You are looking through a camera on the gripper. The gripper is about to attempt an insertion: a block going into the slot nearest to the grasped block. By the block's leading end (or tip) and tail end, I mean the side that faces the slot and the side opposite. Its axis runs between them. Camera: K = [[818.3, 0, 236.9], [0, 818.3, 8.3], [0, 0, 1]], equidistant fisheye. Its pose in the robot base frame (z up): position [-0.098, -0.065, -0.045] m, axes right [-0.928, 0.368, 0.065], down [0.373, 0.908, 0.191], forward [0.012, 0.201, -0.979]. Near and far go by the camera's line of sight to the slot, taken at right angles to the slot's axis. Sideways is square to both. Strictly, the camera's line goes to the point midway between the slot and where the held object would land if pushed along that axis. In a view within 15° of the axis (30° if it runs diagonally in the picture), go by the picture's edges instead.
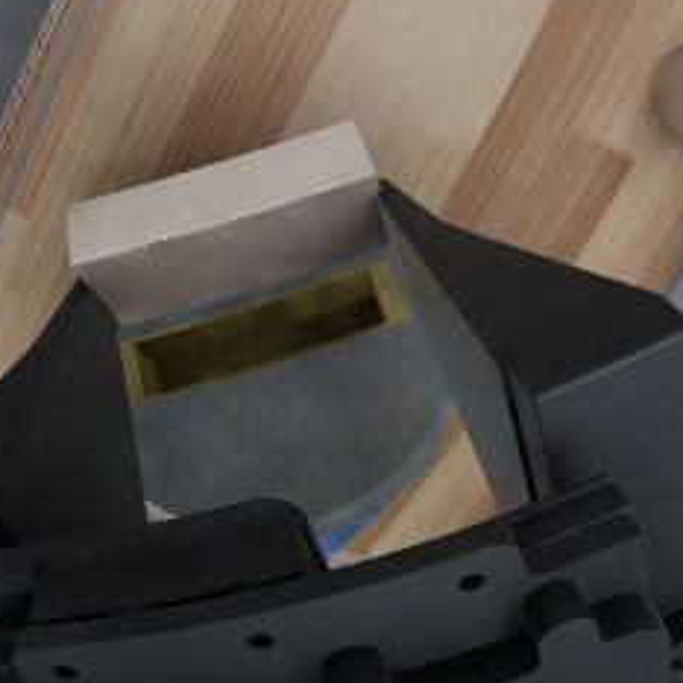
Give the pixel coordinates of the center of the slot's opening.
x=257, y=335
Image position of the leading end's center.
x=248, y=264
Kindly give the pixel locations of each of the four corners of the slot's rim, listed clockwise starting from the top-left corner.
x=133, y=343, x=369, y=268, x=389, y=322, x=144, y=398
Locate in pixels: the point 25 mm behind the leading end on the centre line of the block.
x=218, y=202
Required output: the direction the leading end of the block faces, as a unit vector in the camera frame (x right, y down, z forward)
[0.23, 0.71, 0.67]
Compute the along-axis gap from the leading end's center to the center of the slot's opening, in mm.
26.8 mm
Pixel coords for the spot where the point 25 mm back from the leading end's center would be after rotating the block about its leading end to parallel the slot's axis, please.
x=219, y=208
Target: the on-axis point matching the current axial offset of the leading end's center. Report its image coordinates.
x=231, y=292
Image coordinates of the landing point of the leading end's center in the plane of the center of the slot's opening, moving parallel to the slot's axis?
x=272, y=309
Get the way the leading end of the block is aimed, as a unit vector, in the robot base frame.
[0.06, 0.86, -0.50]
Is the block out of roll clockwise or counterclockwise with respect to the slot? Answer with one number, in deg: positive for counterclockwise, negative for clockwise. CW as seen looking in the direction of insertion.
-1
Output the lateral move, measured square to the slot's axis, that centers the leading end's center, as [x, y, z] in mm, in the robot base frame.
[5.1, 2.7, 4.5]
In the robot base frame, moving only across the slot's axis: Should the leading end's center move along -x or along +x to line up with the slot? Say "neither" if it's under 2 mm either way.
+x
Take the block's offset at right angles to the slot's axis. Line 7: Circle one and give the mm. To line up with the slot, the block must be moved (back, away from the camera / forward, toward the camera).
Forward, toward the camera, 4.2 mm
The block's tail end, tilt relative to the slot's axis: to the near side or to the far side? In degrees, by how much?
far side, 3°
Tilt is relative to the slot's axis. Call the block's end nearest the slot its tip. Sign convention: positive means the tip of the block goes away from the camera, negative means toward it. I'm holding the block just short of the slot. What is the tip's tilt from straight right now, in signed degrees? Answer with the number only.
-3
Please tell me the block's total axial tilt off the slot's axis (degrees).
3°
